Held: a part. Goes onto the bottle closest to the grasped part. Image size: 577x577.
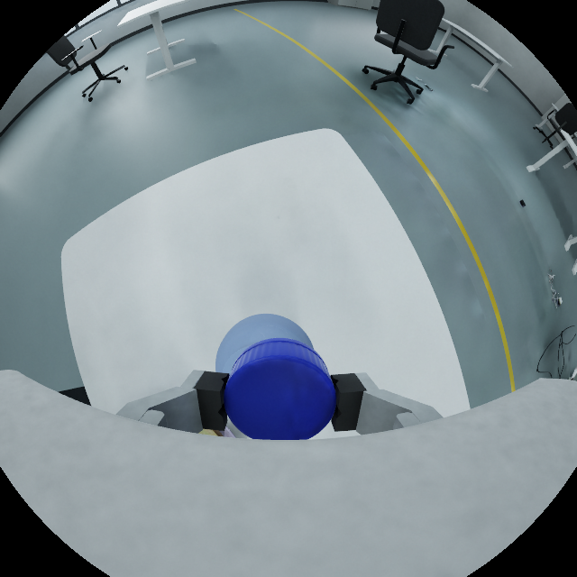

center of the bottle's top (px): (259, 382)
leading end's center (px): (279, 383)
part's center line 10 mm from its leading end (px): (279, 395)
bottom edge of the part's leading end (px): (280, 421)
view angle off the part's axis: 29°
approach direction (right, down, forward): [-0.05, 0.18, 0.98]
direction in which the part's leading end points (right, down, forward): [-0.03, -0.10, 0.99]
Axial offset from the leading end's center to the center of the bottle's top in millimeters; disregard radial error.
Unclear when looking along the axis: about 2 to 13 mm. A look from the side would settle it.
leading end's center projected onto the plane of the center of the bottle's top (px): (279, 379)
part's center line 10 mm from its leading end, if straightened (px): (280, 388)
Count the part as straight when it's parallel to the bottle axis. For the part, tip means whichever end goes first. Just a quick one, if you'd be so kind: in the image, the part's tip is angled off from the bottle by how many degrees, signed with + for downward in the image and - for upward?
-16°
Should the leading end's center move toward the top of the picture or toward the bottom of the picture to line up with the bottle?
down
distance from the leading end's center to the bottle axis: 8.9 mm
